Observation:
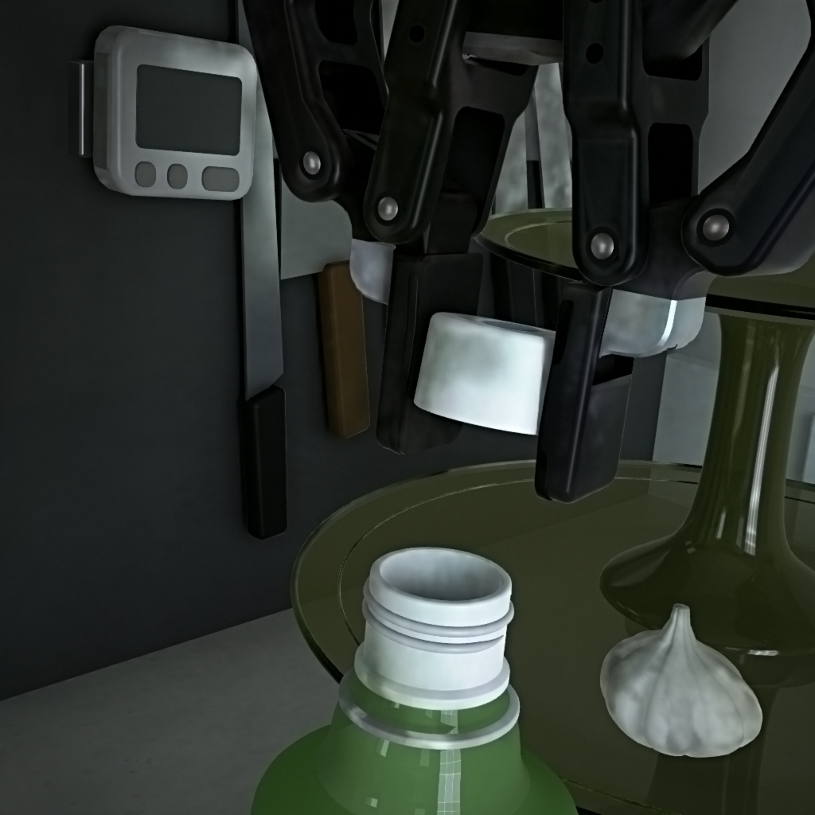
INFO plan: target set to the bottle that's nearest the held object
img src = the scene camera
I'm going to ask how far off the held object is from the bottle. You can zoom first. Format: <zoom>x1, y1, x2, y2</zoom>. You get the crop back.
<zoom>210, 190, 660, 640</zoom>
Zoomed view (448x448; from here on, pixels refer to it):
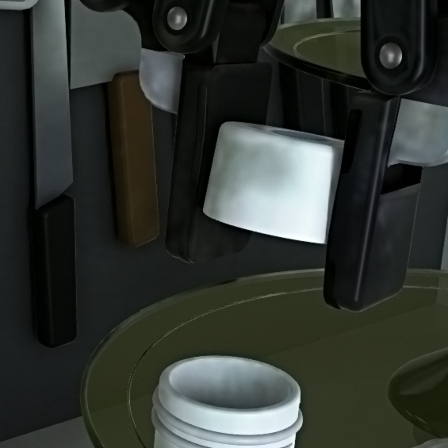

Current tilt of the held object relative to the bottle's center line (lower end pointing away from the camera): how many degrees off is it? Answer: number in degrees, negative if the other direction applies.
-9

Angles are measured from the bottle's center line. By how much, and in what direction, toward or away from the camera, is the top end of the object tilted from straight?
9° away from the camera

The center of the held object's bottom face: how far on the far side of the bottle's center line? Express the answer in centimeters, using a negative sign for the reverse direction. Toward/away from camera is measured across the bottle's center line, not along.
1.04

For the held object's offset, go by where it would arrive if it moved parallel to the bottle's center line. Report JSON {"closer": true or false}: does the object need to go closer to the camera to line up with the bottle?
{"closer": true}

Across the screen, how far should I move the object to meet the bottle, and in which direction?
6.8 mm to the left

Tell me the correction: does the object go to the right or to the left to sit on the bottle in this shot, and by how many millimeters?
To the left, 6.8 millimeters

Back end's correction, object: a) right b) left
b

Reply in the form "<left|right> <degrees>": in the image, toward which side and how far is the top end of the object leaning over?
right 5

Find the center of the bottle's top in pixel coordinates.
(230, 381)

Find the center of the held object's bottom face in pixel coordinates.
(282, 226)

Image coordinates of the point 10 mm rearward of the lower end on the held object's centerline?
(293, 173)

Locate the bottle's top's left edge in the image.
(159, 374)

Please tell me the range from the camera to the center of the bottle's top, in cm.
23.7 cm

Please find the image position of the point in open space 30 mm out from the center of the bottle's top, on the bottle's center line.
(244, 223)

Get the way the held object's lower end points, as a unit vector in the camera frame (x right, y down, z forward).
[-0.18, 0.97, 0.13]

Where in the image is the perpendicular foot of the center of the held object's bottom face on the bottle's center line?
(243, 239)

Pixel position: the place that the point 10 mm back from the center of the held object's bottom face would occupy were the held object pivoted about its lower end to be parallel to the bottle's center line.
(288, 173)

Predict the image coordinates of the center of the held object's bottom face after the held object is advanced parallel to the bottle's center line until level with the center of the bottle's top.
(269, 363)

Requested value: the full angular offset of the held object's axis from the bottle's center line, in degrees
10
